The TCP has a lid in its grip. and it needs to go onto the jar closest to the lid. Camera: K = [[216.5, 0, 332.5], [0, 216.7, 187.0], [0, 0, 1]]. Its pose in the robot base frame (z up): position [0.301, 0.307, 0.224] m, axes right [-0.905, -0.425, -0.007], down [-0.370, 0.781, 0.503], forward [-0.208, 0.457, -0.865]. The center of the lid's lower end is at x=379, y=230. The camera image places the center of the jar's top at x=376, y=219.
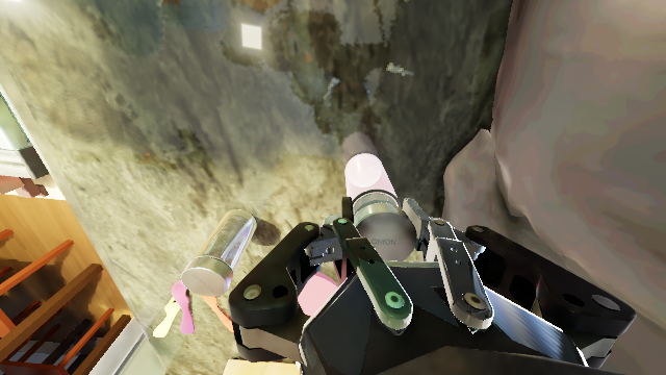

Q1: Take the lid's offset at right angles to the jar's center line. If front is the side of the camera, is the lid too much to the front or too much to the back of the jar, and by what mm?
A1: Too much to the front, 5.2 mm.
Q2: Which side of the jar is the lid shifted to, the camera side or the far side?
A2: The camera side, 5.2 mm.
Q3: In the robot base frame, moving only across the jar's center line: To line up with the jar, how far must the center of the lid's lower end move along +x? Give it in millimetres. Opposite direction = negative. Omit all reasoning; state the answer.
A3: -3.4
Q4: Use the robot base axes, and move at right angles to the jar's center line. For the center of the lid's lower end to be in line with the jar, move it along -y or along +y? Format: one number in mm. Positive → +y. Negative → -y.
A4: 3.8
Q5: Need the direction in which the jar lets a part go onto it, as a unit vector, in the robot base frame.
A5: [0.00, 0.00, -1.00]
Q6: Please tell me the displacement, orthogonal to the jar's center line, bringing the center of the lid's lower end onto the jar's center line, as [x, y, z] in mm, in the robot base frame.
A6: [-3.4, 3.8, 0.0]
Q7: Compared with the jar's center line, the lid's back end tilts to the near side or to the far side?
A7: near side
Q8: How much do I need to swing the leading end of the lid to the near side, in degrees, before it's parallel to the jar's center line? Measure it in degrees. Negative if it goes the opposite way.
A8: 9.2
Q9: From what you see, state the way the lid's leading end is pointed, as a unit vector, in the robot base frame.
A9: [-0.08, 0.15, -0.99]
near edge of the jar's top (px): x=371, y=200
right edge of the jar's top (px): x=400, y=213
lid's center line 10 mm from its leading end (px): x=382, y=239
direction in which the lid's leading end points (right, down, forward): [0.01, -0.35, 0.94]
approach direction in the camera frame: [0.01, -0.50, 0.86]
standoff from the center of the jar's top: 18.6 mm
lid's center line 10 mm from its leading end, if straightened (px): x=382, y=241
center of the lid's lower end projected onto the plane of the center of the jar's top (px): x=375, y=214
